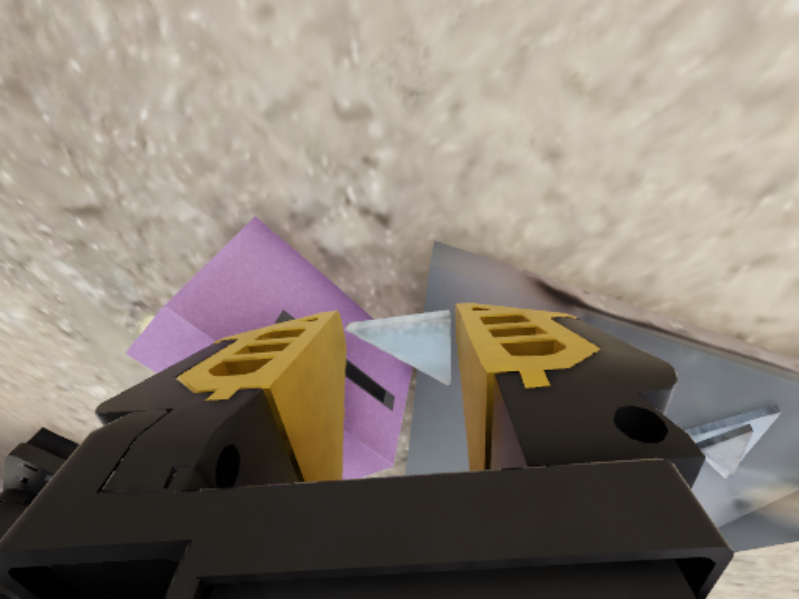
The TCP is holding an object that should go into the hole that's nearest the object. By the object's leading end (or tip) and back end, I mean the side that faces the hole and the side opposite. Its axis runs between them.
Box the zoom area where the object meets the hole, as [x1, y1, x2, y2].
[260, 230, 570, 540]
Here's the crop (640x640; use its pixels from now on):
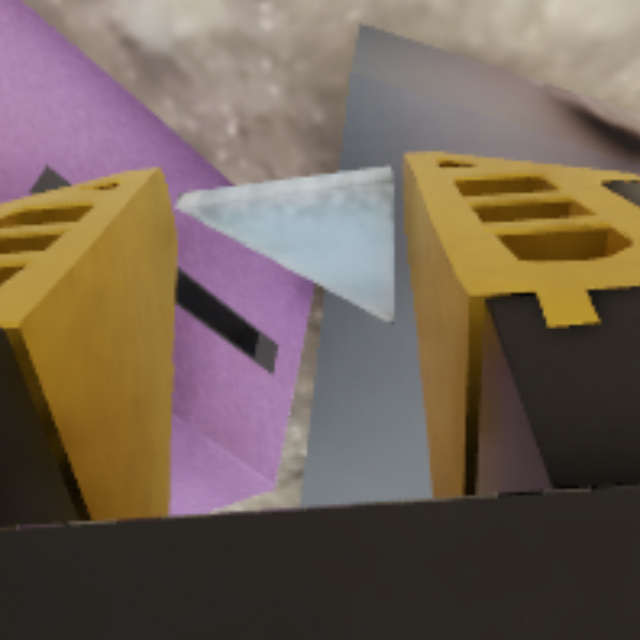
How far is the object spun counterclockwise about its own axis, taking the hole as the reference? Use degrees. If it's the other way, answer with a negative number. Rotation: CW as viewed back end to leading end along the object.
+7
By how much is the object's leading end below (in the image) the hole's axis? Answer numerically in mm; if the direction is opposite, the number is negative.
+8.9
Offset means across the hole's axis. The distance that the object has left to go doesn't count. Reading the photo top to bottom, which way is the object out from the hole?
Toward the bottom
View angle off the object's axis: 55 degrees
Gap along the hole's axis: 24.7 mm
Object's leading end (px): [291, 263]
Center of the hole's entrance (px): [165, 276]
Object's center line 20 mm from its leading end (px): [373, 188]
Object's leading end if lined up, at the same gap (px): [260, 216]
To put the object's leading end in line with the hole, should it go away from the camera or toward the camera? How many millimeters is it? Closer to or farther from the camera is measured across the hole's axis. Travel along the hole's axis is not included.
Toward, 0.8 mm
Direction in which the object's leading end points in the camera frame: [-0.61, 0.63, 0.48]
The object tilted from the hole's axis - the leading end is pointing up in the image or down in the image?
Down
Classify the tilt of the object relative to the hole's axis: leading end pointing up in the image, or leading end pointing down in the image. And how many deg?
Down, 10 degrees
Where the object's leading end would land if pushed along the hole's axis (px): [193, 318]
